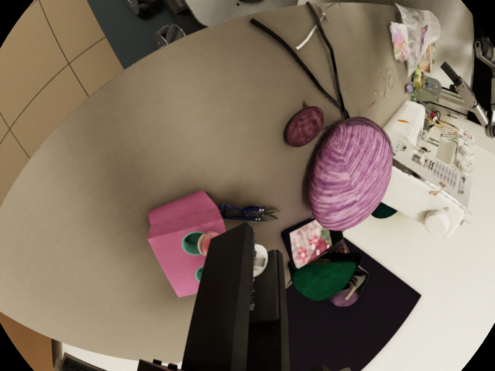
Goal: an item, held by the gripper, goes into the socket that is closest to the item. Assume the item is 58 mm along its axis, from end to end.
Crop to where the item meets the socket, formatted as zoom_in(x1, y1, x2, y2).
zoom_in(150, 190, 290, 330)
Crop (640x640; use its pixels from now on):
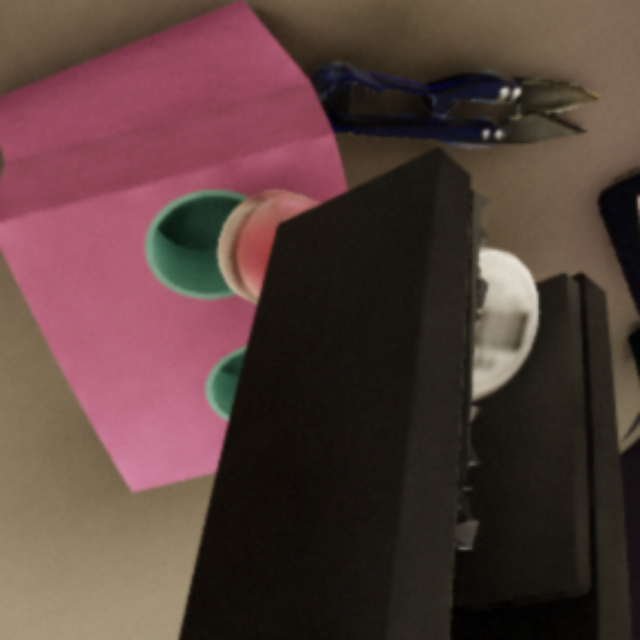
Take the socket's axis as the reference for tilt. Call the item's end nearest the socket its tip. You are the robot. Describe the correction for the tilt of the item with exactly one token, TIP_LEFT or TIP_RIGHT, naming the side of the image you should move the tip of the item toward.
TIP_RIGHT
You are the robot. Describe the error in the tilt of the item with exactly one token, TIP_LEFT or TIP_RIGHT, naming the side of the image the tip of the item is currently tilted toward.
TIP_LEFT
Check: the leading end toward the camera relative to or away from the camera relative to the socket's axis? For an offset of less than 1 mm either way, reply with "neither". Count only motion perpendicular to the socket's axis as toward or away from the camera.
Toward
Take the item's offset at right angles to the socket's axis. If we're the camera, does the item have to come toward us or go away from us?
away from us
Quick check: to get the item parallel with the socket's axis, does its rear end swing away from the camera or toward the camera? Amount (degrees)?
Away, 16 deg
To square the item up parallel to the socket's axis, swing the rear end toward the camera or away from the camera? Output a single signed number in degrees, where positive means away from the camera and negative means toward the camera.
16
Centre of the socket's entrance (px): (212, 246)
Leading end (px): (270, 246)
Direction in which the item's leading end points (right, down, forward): [-0.62, 0.06, 0.78]
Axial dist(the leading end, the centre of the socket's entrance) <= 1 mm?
No
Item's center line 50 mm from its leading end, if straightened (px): (328, 444)
